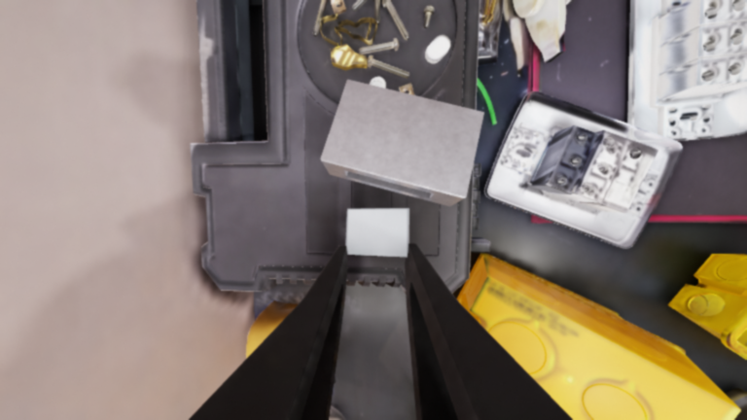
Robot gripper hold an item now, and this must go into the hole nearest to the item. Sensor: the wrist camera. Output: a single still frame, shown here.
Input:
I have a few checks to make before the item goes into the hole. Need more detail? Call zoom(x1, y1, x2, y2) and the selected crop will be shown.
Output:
zoom(300, 130, 450, 280)
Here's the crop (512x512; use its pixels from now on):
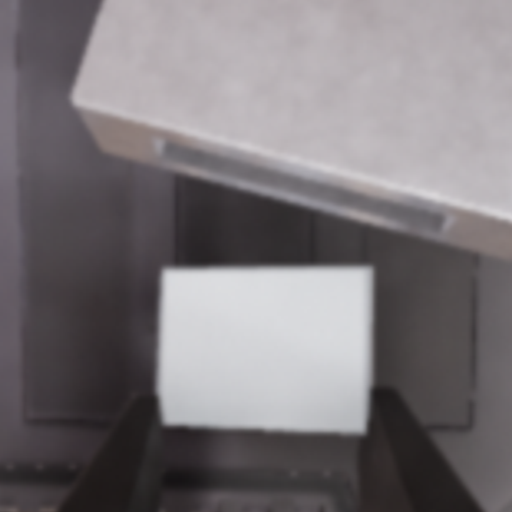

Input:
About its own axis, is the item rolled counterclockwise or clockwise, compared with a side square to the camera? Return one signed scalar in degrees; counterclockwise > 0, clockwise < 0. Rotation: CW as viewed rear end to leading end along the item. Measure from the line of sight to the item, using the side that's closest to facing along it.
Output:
12.8

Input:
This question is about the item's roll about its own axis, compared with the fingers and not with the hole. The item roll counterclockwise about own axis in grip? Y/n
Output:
yes

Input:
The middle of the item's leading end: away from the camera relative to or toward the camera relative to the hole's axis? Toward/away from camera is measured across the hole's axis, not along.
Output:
away

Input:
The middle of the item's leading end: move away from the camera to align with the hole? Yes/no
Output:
no

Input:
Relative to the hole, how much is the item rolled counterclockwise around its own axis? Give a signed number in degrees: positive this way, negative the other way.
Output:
12.8

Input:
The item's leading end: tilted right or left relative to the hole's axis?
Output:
left

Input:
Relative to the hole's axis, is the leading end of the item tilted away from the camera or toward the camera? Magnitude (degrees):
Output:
1.3° toward

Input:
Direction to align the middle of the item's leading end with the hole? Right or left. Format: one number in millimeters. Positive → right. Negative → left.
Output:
1.5

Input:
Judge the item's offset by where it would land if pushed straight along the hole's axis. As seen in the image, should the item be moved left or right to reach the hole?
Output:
Right
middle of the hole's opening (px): [300, 186]
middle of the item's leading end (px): [264, 269]
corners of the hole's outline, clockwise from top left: [151, 137], [457, 218], [441, 233], [160, 158]
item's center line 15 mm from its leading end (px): [261, 386]
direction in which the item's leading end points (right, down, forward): [0.03, -0.99, 0.14]
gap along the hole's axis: 5.7 mm
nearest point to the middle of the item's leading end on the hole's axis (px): [286, 238]
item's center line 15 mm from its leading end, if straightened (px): [233, 381]
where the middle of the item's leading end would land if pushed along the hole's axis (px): [276, 227]
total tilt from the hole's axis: 14.1°
